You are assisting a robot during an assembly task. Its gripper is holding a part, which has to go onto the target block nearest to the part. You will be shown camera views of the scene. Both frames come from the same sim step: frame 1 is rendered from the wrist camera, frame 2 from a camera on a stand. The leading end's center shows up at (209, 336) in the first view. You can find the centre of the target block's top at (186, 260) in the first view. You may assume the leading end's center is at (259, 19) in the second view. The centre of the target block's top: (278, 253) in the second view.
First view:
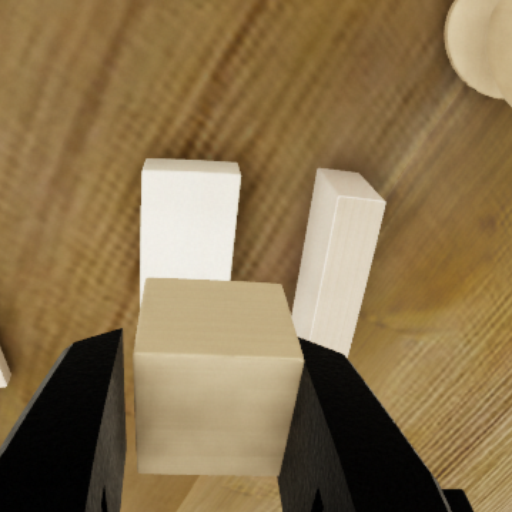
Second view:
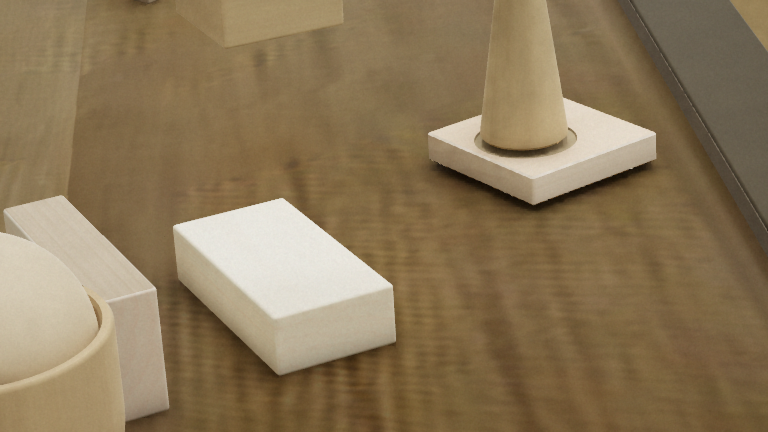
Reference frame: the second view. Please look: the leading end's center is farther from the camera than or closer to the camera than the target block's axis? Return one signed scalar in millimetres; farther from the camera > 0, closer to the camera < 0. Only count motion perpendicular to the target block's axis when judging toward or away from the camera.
-13
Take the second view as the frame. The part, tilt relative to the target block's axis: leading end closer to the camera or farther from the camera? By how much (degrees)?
1° farther
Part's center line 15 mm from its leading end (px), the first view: (211, 378)
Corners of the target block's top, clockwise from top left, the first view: (141, 169), (242, 174), (225, 338), (140, 335)
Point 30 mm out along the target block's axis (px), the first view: (185, 306)
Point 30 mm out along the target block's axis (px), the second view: (268, 135)
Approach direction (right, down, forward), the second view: [0.06, 0.91, 0.41]
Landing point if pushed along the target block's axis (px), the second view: (280, 276)
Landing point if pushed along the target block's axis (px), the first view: (203, 227)
